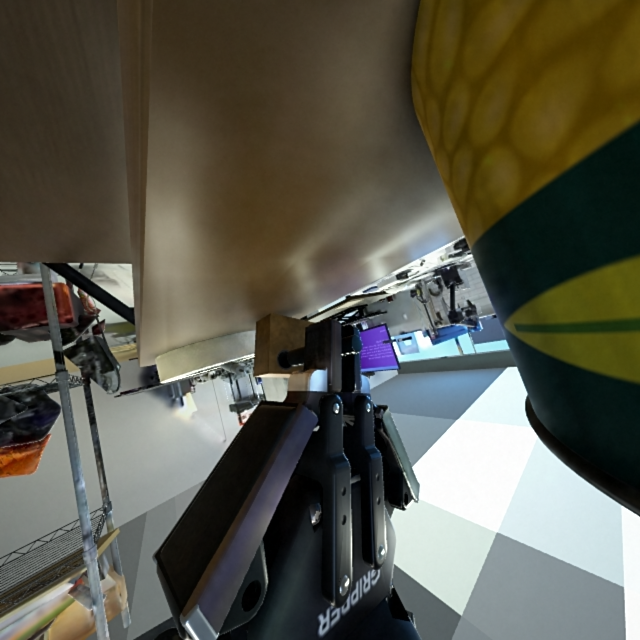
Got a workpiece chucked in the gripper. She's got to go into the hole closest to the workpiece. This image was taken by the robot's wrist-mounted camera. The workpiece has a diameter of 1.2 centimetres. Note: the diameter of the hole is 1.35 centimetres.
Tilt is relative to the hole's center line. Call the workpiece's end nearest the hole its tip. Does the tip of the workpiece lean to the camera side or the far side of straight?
It leans to the camera side, by 2.9°.
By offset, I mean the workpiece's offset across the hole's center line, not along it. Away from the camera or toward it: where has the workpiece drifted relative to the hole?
Toward it
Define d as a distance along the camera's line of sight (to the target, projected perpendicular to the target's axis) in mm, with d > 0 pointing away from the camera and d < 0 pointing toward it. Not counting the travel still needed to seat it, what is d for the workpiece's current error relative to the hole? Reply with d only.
-8
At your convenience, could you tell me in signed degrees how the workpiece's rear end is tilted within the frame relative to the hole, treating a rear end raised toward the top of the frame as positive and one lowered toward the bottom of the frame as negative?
-1.6°
